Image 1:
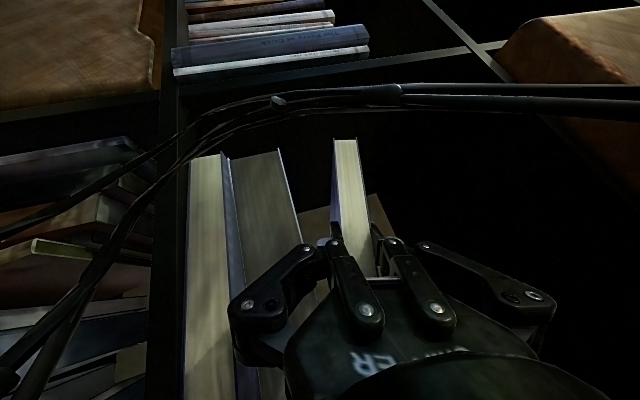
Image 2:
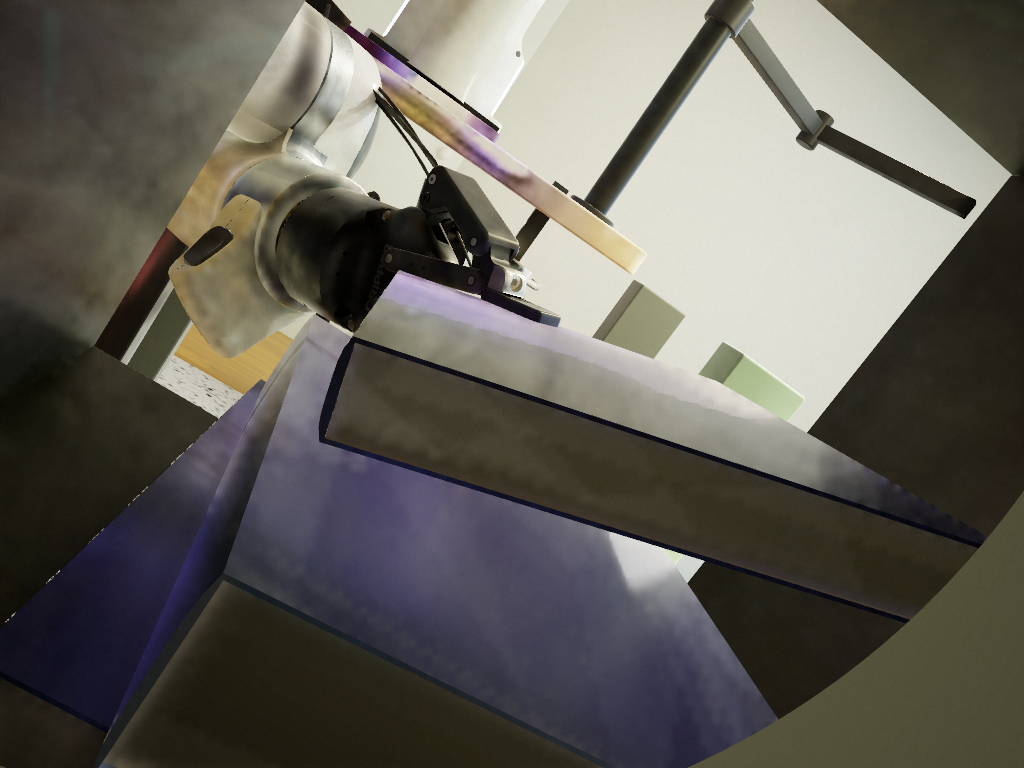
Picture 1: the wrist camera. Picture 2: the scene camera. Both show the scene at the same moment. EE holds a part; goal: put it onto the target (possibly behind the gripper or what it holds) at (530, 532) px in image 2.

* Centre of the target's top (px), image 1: (305,255)
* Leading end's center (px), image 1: (334,246)
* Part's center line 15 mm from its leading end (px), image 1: (345,245)
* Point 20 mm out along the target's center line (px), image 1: (319,251)
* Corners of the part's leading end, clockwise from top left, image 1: (333,134), (348,339), (334,312), (329,219)
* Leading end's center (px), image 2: (584,428)
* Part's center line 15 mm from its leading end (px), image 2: (598,390)
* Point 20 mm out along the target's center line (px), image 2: (563,489)
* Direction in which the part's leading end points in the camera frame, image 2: [-0.33, 0.93, 0.15]
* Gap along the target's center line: 40.0 mm
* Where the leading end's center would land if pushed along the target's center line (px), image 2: (522,512)
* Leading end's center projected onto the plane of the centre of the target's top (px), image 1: (305,254)

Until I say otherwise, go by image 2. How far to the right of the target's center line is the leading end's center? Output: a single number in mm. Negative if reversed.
-6.9

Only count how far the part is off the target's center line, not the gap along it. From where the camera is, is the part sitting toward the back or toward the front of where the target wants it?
back

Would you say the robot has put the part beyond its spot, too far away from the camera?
Yes

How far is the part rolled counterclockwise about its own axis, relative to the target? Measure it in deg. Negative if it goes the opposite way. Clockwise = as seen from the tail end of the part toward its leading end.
-6

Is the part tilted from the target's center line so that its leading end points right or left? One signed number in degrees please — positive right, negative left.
16

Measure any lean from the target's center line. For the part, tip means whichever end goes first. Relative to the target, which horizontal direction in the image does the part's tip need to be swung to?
Left

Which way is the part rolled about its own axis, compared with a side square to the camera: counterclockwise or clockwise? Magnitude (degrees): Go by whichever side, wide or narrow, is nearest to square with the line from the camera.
Counterclockwise, 14°
